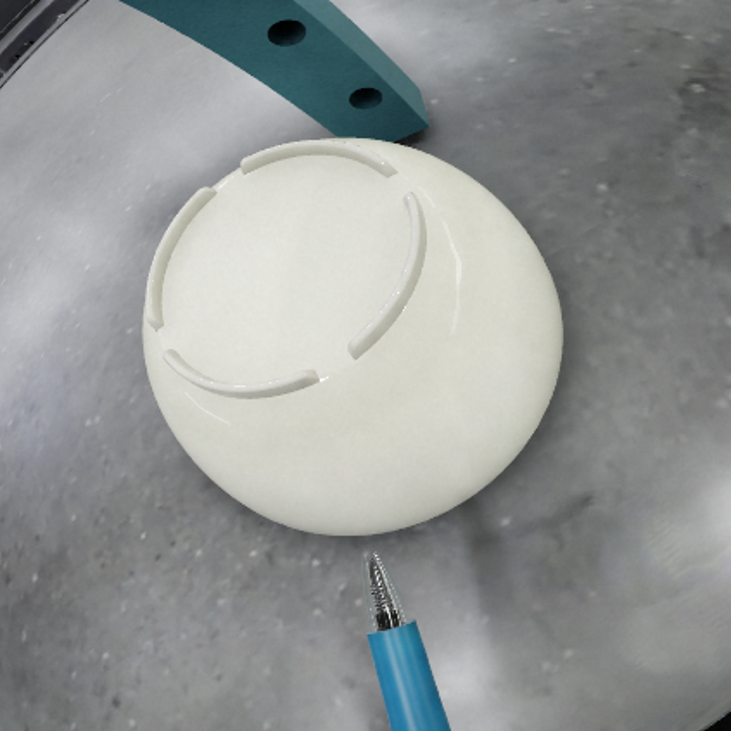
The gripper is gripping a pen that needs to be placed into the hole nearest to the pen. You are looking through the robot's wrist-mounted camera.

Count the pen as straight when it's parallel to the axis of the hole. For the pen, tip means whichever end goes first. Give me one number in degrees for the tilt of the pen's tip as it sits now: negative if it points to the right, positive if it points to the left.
+9°
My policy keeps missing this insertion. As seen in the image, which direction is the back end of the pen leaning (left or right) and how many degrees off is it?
Right, 9 degrees
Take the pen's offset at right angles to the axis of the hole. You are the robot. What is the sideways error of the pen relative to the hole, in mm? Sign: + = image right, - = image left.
+4.0 mm
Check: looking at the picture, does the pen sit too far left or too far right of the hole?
Too far right
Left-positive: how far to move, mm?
4.0 mm
